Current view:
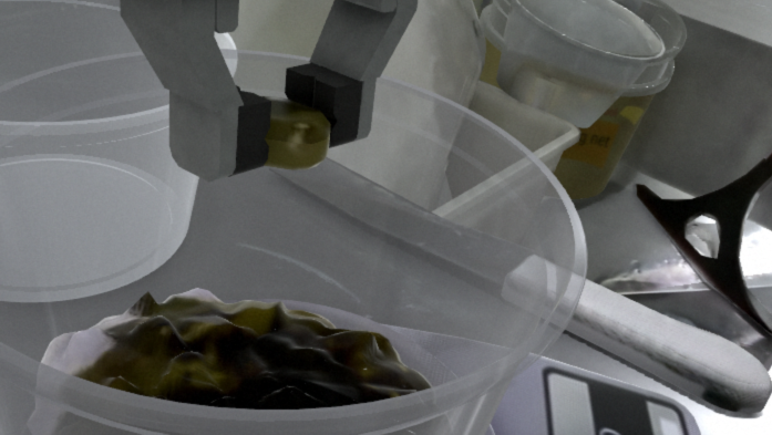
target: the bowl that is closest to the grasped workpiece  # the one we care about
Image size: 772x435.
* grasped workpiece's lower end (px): x=275, y=151
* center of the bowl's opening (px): x=267, y=179
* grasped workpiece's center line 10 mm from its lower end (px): x=277, y=112
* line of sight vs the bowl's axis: 59.1 degrees
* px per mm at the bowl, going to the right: 4.3
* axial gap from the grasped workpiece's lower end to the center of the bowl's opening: 3.2 mm
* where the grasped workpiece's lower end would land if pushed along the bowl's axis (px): x=274, y=162
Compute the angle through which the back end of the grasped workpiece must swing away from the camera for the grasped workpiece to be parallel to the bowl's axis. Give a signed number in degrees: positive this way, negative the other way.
-7.4
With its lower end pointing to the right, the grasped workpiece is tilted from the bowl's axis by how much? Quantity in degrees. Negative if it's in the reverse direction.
2.3
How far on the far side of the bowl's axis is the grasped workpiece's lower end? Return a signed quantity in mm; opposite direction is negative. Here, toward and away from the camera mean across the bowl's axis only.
8.3
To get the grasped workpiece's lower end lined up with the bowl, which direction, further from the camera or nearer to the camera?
nearer
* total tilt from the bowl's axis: 7.7 degrees
